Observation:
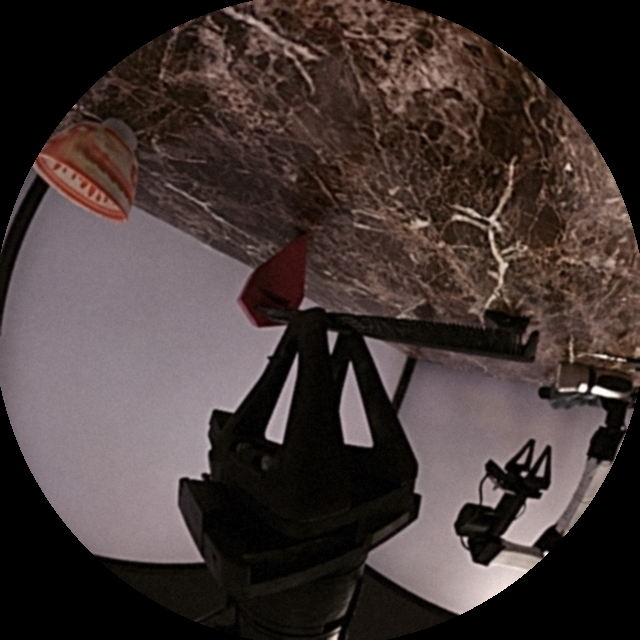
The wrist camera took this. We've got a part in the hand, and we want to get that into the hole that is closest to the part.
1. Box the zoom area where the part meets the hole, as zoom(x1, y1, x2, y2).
zoom(190, 260, 290, 360)
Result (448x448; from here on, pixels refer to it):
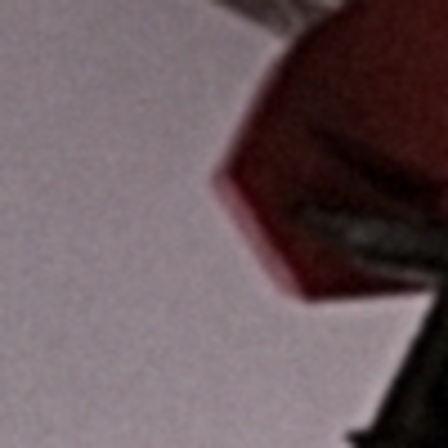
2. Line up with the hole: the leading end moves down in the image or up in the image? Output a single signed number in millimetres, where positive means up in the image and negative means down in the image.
13
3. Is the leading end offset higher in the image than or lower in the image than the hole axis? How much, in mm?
13 mm lower
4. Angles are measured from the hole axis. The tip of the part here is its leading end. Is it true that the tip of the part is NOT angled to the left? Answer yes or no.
no
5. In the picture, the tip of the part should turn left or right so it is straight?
right
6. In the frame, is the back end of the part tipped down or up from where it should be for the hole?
down
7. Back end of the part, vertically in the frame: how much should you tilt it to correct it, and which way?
2°, up
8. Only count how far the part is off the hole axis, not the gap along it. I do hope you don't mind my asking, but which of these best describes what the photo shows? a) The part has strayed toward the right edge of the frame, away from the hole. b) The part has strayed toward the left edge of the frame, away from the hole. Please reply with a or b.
b
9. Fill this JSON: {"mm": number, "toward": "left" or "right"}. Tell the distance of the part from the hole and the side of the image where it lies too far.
{"mm": 8, "toward": "left"}
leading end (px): (334, 238)
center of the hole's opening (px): (375, 166)
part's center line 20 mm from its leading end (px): (380, 243)
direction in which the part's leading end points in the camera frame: [-0.59, -0.07, 0.80]
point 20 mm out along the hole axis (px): (407, 159)
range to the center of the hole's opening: 18.7 cm
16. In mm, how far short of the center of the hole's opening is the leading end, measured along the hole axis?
Can't tell exactly from this far: probably 0 to 9 mm. A closer look would settle it.
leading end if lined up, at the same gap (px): (379, 165)
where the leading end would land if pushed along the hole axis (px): (331, 238)
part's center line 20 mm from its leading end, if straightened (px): (361, 239)
